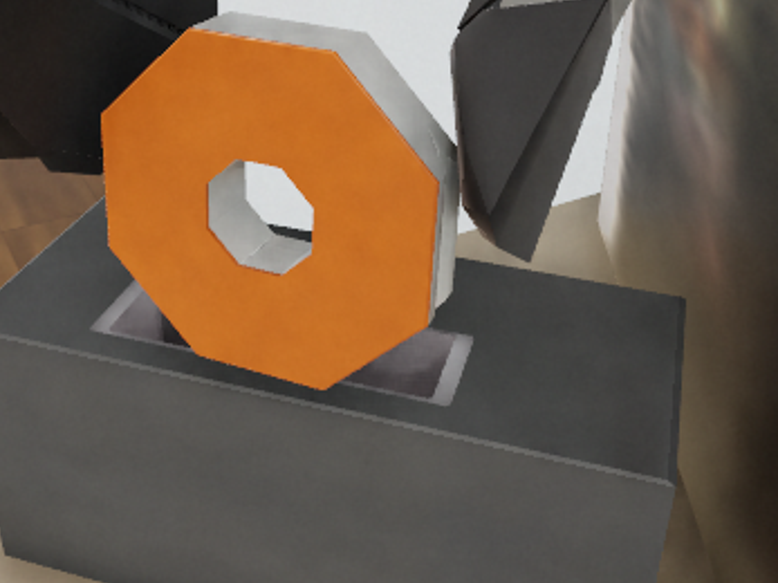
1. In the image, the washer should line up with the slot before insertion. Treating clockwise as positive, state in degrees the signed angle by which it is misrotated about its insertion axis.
+5°
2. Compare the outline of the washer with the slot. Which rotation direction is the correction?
Counterclockwise
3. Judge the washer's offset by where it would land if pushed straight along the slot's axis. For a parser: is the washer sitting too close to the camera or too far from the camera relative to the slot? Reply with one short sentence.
It is too close to the camera.
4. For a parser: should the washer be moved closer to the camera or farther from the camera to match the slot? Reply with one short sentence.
It should be moved farther from the camera.
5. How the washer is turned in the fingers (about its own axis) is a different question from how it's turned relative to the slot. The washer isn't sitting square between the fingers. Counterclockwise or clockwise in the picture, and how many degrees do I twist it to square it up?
Counterclockwise, 6°
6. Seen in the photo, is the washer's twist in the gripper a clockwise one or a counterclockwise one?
It's a clockwise twist.
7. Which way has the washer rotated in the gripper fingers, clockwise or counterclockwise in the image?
Clockwise
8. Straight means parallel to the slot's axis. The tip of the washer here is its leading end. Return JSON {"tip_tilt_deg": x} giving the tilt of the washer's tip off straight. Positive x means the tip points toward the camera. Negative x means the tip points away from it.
{"tip_tilt_deg": 5}
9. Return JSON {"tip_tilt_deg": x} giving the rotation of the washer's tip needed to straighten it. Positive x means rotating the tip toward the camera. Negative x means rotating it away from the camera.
{"tip_tilt_deg": -5}
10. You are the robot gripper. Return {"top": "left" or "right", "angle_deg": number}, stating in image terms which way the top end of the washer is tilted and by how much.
{"top": "right", "angle_deg": 2}
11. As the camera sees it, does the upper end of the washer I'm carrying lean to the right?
Yes
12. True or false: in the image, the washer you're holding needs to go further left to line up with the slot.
False
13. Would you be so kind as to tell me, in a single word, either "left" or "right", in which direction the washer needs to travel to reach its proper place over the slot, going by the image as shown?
right
